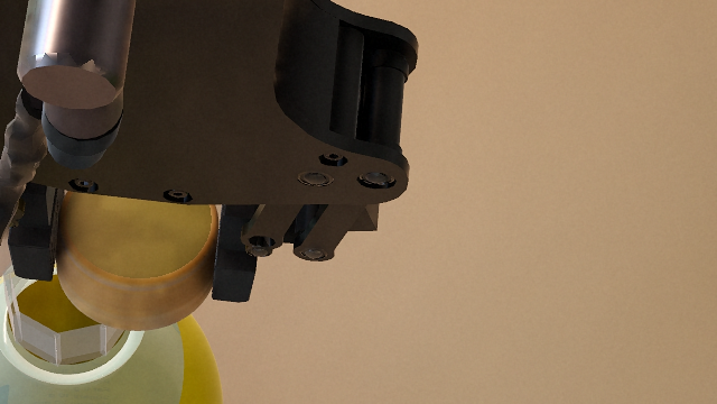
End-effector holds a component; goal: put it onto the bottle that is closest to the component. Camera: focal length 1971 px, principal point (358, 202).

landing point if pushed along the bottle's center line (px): (136, 282)
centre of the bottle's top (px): (68, 281)
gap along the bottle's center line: 8.3 mm
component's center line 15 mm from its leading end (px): (139, 220)
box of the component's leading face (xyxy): [56, 197, 216, 331]
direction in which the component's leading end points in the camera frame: [-0.12, 0.56, 0.82]
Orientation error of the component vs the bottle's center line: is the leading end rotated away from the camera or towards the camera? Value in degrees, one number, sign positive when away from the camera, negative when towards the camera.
-5
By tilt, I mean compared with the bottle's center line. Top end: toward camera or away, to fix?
toward
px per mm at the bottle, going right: 5.1
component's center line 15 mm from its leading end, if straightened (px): (138, 226)
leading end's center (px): (136, 263)
